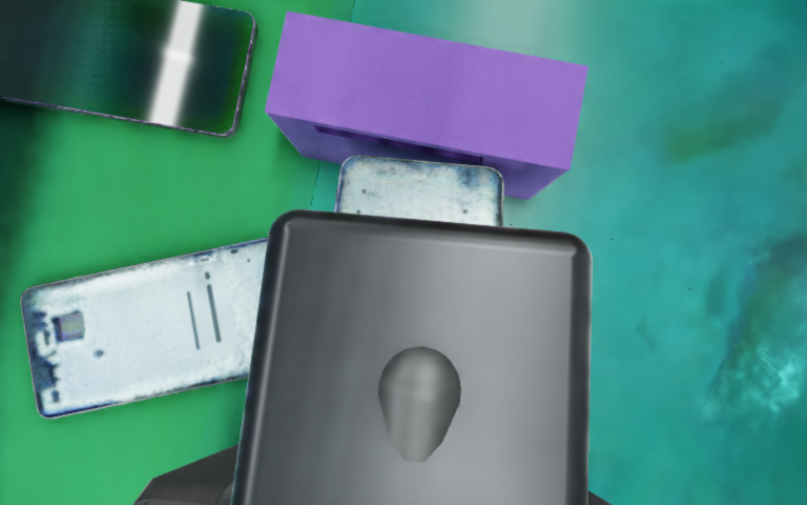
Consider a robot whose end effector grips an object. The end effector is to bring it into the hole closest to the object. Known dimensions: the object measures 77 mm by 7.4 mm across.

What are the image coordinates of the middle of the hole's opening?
x=398, y=144

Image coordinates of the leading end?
x=423, y=164

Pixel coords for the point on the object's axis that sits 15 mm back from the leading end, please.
x=420, y=192

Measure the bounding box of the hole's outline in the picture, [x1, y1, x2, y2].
[313, 125, 484, 163]

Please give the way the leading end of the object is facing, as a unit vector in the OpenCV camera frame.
[0.09, -0.94, 0.33]

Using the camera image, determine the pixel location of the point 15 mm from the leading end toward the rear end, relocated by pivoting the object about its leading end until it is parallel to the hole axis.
x=417, y=194

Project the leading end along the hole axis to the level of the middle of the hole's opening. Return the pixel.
x=425, y=153

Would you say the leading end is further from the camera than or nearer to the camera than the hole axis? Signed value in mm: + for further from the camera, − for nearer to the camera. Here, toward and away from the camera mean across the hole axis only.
5.8

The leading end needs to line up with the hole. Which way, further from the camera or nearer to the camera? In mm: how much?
5.8 mm nearer

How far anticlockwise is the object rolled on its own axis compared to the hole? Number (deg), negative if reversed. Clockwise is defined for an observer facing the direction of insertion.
0

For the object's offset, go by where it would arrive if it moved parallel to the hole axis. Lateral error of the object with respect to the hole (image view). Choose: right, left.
Right

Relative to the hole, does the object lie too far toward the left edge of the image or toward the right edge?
It lies too far toward the right edge.

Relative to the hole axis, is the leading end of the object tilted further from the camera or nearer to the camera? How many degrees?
16° further

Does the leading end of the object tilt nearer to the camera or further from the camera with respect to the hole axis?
further
